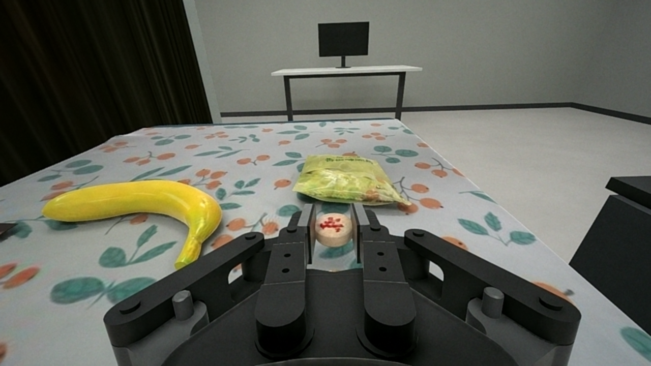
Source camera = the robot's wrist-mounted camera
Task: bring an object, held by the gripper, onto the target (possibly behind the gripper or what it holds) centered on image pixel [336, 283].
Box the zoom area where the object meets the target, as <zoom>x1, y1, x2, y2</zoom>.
<zoom>260, 200, 400, 340</zoom>
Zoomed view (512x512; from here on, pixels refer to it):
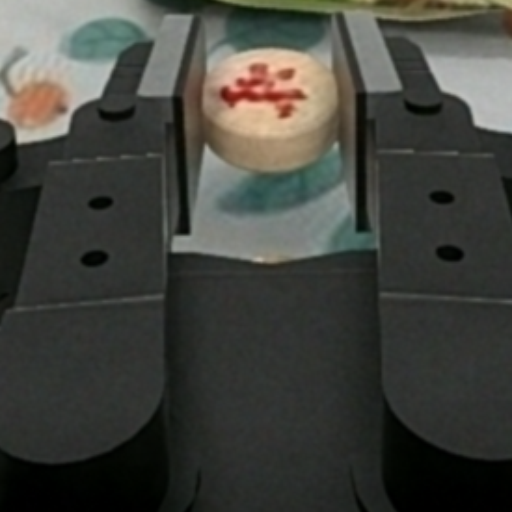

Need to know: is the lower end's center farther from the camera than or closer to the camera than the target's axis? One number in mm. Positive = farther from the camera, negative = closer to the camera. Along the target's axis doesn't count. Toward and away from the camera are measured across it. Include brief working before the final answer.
Lower end at (270, 129), target at (278, 305)
Gap along the axis ≈ 28.0 mm
Pushed straight on, it lands at (273, 242)
Its miss has a component of 63.0 px farther from the camera
Scale that way ≈ 4.31 px/mm
Offset = 63.0 / 4.31 = 14.6 mm
Answer: 14.6

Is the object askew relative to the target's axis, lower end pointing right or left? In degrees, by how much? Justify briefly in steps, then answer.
Lower end at (270, 129)
10 mm back along its center line: (269, 83)
If it were straight, that would be at (270, 83)
The difference has a component of 0.6 px left
At about 5.8 px/mm, that's 0.6 / 5.8 = 0.1 mm
Its top leans asin(0.1 / 10) = 1° that way, so its lower end points right
Answer: 1° right

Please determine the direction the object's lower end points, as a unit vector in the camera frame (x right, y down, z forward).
[0.04, 0.89, 0.46]

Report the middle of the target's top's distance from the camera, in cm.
17.1 cm

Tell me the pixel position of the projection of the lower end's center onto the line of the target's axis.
(276, 187)
